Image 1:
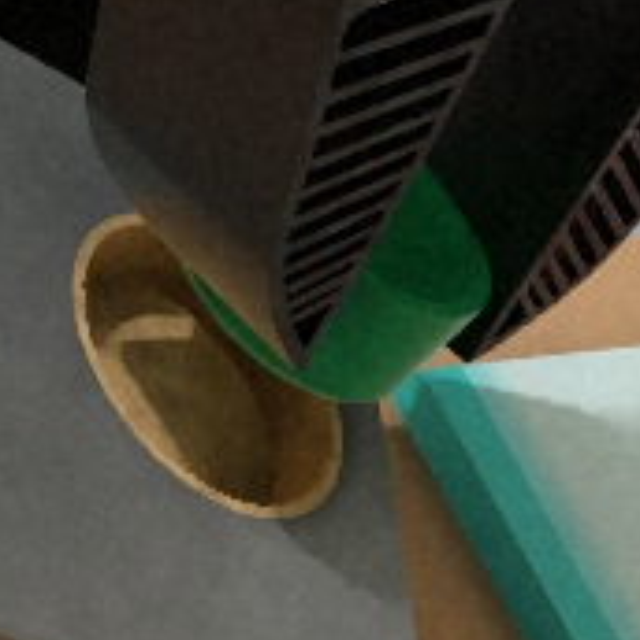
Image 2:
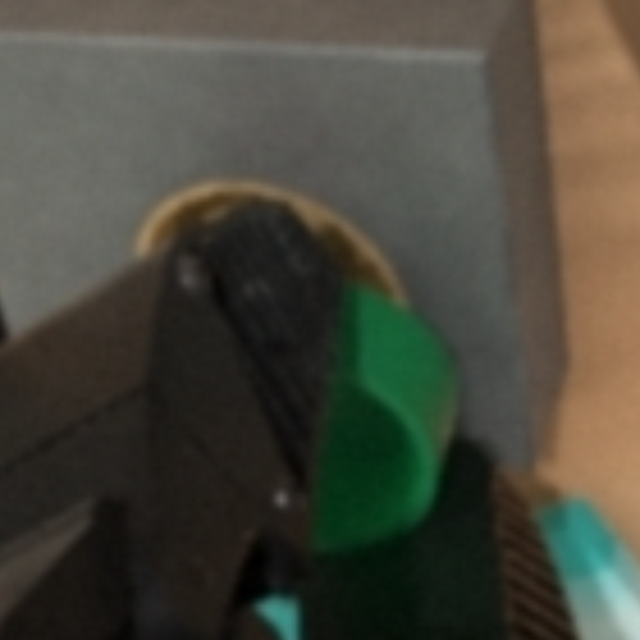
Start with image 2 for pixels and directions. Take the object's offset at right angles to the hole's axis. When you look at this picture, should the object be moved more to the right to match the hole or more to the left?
left
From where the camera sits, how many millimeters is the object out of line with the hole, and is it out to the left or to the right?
10.8 mm, to the right
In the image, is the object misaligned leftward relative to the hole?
No
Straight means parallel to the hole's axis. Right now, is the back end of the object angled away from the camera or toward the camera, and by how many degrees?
Toward the camera, 5 degrees
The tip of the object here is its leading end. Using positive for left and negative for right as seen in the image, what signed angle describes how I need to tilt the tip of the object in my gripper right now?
-4°
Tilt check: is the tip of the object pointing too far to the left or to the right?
left
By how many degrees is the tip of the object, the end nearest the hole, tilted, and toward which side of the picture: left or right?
4° to the left
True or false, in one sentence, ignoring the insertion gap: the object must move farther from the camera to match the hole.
False, it must not move farther from the camera.
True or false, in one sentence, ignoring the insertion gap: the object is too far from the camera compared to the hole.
True, it is too far from the camera.
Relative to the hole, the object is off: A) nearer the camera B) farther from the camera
B
